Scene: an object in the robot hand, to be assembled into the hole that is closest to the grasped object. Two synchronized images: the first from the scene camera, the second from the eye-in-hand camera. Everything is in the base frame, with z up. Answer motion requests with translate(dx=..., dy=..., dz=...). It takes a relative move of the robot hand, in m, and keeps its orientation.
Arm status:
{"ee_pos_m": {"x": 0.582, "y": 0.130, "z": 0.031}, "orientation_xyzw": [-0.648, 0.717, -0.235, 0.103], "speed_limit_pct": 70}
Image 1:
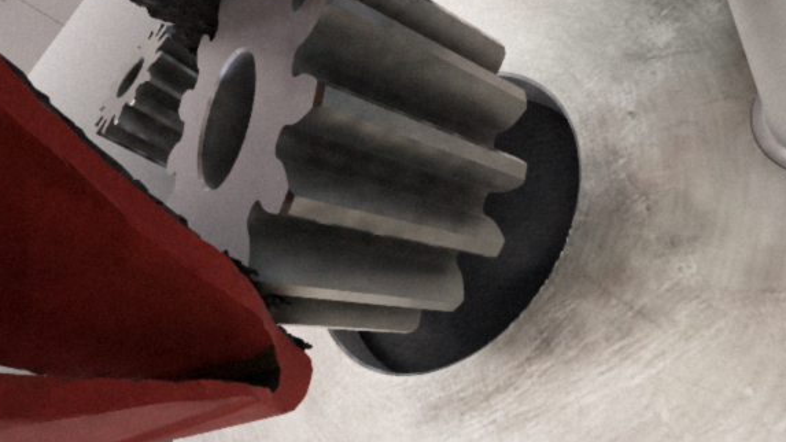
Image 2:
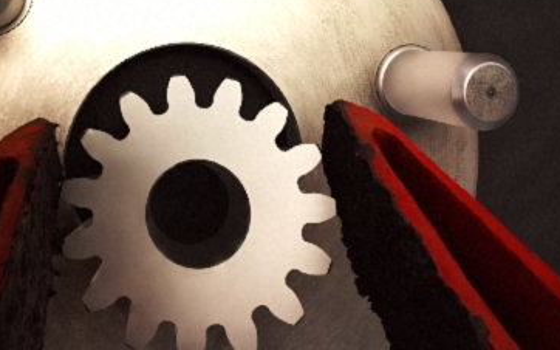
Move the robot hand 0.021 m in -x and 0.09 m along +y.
translate(dx=-0.021, dy=0.090, dz=0.000)
